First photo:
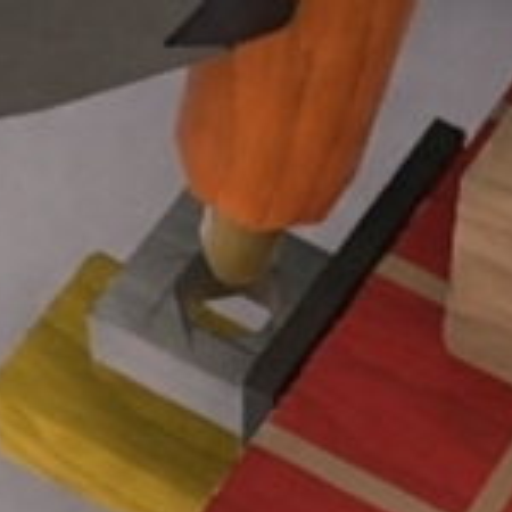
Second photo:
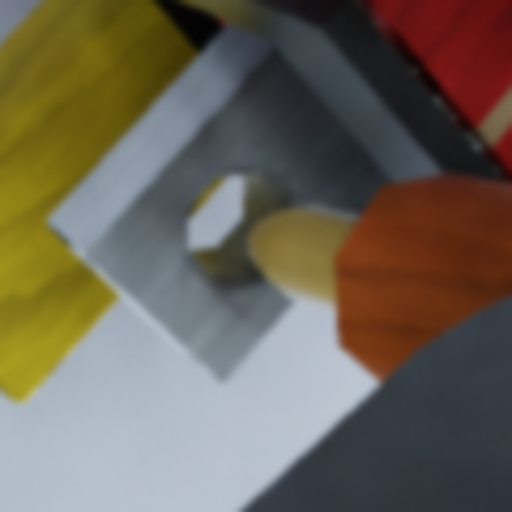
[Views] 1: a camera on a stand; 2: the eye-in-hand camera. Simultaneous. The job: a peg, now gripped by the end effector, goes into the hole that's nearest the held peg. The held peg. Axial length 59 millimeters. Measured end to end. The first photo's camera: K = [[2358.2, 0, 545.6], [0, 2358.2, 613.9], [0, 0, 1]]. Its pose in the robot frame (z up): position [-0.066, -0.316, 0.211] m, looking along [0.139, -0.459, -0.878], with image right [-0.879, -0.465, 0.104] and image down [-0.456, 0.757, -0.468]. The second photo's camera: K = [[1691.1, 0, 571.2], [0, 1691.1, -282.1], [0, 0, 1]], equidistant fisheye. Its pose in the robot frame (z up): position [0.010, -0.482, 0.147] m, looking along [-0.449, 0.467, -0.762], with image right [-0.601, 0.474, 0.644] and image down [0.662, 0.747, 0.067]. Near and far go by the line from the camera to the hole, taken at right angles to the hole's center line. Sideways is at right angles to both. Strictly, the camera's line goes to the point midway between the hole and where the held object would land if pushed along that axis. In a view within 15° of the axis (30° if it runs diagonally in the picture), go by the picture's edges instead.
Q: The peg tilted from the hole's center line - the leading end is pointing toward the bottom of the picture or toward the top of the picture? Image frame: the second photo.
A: down
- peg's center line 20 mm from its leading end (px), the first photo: (274, 123)
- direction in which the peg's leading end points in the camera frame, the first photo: [-0.27, 0.41, 0.87]
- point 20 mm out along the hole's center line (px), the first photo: (227, 134)
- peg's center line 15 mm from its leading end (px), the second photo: (409, 279)
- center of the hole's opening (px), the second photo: (240, 229)
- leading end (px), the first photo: (232, 269)
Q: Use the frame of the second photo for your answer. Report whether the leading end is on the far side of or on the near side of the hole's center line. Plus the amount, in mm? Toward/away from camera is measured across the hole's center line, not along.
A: far side, 0.1 mm
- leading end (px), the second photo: (265, 241)
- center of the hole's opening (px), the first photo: (230, 291)
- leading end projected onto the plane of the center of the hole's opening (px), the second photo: (242, 227)
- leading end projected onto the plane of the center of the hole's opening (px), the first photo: (232, 292)
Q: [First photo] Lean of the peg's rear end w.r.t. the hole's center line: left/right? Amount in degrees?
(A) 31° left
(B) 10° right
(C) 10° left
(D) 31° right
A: B
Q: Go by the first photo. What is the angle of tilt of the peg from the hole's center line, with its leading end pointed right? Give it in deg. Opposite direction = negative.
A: -10
